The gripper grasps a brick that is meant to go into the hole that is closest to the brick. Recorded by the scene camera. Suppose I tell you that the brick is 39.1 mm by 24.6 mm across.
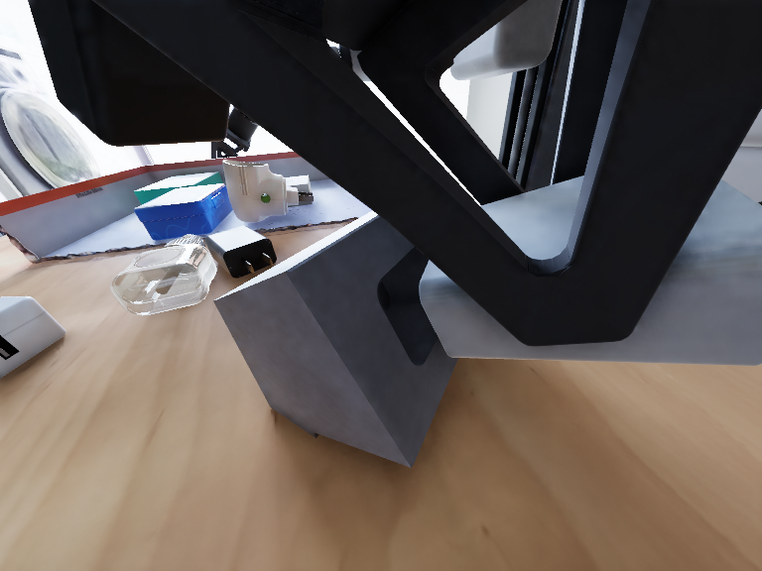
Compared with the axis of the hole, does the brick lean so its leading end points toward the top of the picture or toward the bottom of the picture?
up
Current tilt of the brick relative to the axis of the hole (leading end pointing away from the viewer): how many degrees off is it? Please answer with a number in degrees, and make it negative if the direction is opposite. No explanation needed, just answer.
-7
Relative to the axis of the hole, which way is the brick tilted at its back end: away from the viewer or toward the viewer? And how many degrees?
away, 7 degrees
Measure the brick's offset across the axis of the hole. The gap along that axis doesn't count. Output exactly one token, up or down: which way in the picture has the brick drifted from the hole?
up
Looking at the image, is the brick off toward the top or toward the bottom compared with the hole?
It's off toward the top of the image.
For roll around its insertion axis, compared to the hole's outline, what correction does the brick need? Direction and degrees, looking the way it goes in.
Clockwise 10°
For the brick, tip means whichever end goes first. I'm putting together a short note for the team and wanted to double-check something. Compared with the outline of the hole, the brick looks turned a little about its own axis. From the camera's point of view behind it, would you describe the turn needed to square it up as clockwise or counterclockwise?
Clockwise
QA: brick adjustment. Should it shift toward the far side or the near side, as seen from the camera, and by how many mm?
Near side, 2.9 mm
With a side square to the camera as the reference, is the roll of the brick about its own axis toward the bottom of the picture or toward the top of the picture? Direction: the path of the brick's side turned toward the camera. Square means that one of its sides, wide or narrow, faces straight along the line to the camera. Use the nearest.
down
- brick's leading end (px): (449, 279)
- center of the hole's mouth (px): (428, 289)
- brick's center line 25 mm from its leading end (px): (554, 264)
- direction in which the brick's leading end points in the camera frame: [-0.82, 0.13, 0.56]
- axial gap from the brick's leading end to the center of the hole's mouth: 5.5 mm
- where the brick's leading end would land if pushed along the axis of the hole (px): (432, 283)
